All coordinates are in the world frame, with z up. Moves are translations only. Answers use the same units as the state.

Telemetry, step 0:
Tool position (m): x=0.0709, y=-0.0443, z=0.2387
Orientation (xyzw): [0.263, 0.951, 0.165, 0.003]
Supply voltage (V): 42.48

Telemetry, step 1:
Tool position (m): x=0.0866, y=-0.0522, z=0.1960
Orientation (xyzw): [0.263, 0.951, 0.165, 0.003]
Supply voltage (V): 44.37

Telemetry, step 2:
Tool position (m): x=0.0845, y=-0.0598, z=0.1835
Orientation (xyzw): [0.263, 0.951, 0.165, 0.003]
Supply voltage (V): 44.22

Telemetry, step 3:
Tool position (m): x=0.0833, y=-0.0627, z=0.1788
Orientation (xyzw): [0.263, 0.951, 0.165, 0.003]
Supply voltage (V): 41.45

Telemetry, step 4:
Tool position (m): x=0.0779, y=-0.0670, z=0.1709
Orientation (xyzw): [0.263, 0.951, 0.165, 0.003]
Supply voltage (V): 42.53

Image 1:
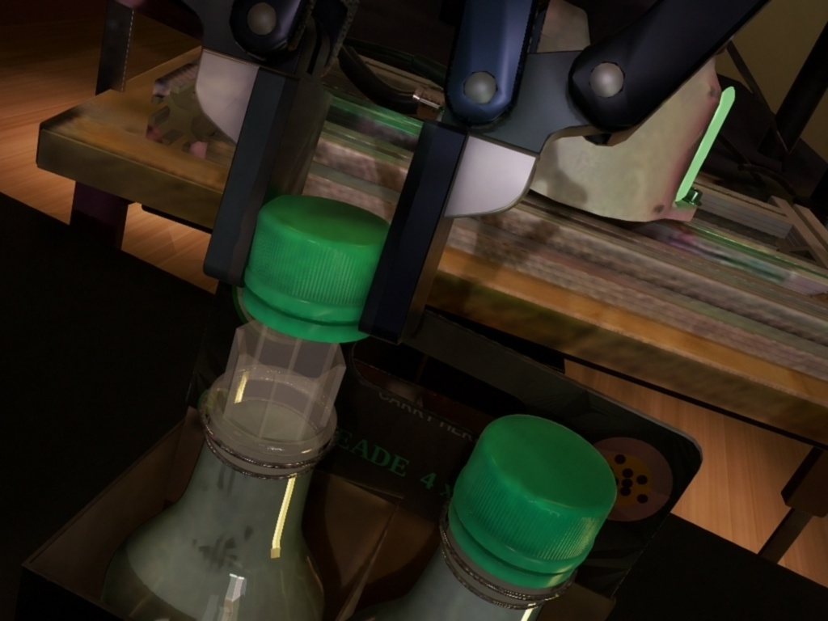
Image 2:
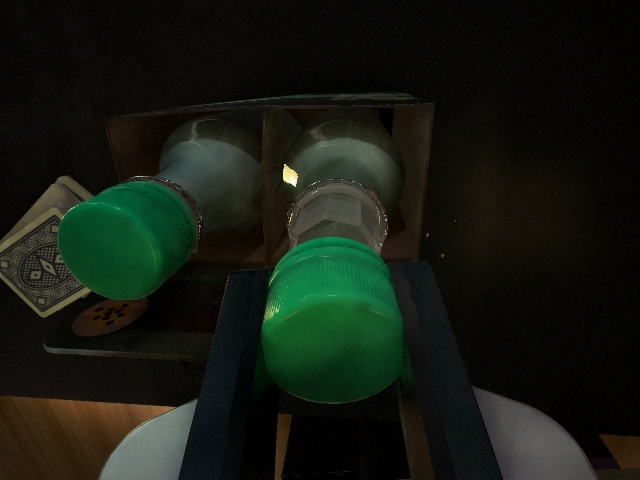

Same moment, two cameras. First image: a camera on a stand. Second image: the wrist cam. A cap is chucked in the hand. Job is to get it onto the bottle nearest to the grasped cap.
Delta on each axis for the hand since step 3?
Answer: x=-0.0054, y=-0.0043, z=-0.0079
